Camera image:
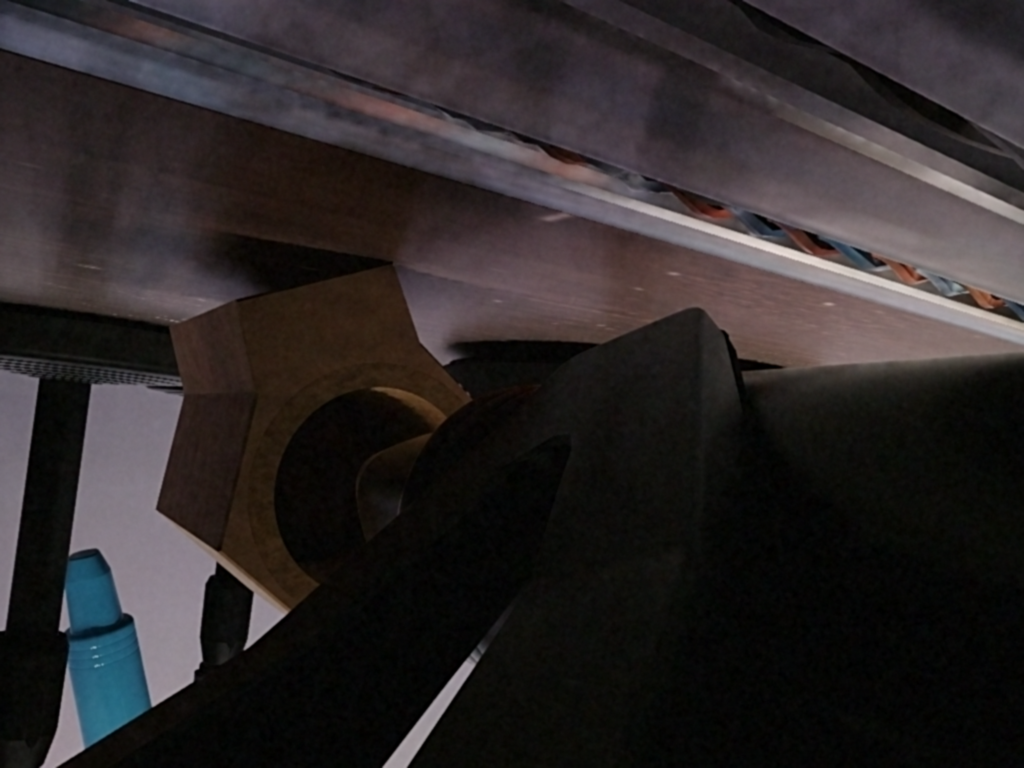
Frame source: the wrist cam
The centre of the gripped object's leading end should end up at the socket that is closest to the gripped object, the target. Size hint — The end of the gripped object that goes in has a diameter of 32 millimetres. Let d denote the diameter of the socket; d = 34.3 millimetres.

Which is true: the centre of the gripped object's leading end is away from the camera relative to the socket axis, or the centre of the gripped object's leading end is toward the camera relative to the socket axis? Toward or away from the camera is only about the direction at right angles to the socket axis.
Toward
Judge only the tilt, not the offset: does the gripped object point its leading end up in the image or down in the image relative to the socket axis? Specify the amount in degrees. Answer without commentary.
Down, 0.9 deg
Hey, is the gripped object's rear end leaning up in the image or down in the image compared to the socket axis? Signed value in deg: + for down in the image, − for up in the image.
-0.9
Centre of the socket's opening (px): (379, 492)
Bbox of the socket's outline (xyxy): [274, 387, 473, 597]
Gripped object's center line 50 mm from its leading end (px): (593, 541)
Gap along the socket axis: 16 mm
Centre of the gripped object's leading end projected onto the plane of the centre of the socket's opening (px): (364, 492)
